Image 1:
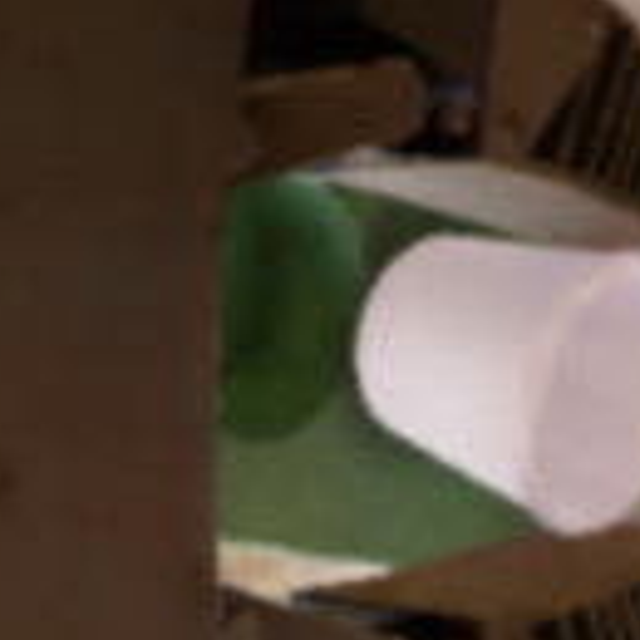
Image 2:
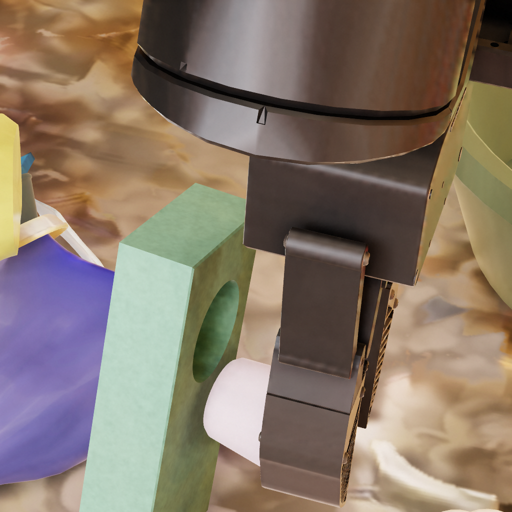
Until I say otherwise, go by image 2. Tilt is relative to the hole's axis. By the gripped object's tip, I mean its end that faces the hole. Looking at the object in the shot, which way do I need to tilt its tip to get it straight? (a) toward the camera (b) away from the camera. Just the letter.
a

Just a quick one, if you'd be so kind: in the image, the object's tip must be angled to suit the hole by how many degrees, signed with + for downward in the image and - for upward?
+2.9°

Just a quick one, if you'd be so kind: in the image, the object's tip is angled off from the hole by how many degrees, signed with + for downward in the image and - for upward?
-2.9°

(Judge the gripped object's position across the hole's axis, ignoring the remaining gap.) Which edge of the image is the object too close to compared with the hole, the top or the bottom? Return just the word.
bottom

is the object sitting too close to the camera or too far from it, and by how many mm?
too far from the camera, 16.5 mm

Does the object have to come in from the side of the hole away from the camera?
Yes

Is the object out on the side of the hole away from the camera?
Yes
